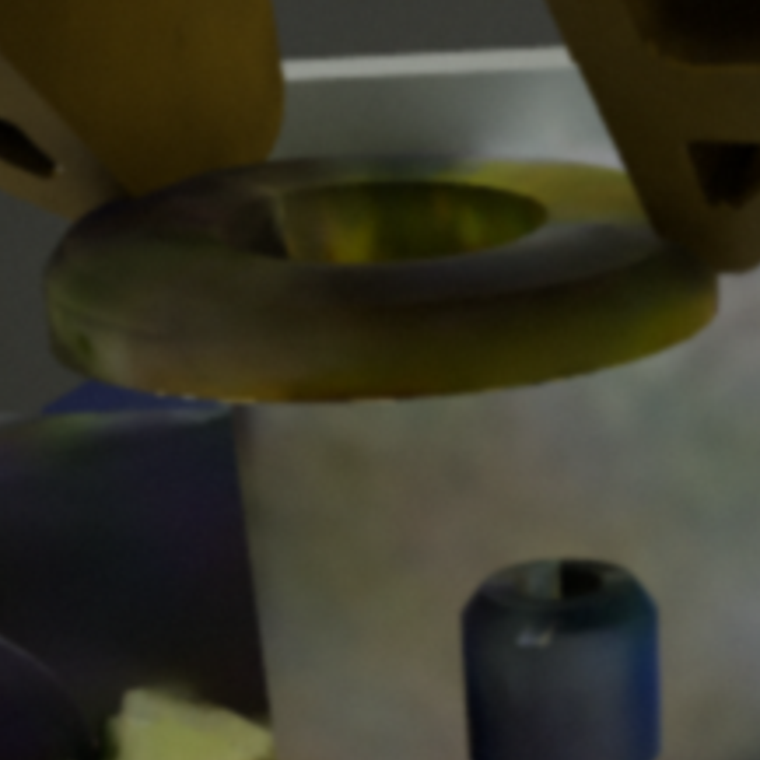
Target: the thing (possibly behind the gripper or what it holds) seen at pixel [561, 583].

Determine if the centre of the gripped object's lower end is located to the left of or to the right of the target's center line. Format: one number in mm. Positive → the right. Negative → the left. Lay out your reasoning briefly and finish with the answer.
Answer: Leading end at (386, 318), target at (561, 583)
Gap along the axis ≈ 15.1 mm
Pushed straight on, it lands at (402, 579)
Its miss has a component of 158.3 px to the left
Scale that way ≈ 17.72 px/mm
Offset = 158.3 / 17.72 = 8.9 mm
So: -8.9

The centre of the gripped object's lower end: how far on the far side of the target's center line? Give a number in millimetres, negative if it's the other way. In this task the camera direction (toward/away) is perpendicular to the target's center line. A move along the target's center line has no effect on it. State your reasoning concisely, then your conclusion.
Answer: Leading end at (386, 318), target at (561, 583)
Gap along the axis ≈ 15.1 mm
Pushed straight on, it lands at (402, 579)
Its miss has a component of 11.5 px further from the camera
Scale that way ≈ 5.21 px/mm
Offset = 11.5 / 5.21 = 2.2 mm
So: 2.2

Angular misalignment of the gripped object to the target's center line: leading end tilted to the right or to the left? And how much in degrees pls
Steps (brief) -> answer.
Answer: Leading end at (386, 318)
10 mm back along its center line: (374, 136)
If it were straight, that would be at (376, 135)
The difference has a component of 1.8 px to the left
At about 18.64 px/mm, that's 1.8 / 18.64 = 0.1 mm
Its upper end leans asin(0.1 / 10) = 1° that way, so its leading end points to the right
So: Right, 1 degree

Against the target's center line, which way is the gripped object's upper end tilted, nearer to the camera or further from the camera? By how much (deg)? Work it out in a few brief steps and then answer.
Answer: Leading end at (386, 318)
10 mm back along its center line: (374, 136)
If it were straight, that would be at (376, 135)
The difference has a component of 0.8 px nearer to the camera
At about 2.5 px/mm, that's 0.8 / 2.5 = 0.3 mm
Its upper end leans asin(0.3 / 10) = 2° that way, so its leading end points further from the camera
So: Nearer, 2 degrees
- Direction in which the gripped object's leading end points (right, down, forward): [0.03, 0.94, 0.34]
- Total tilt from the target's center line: 2 degrees
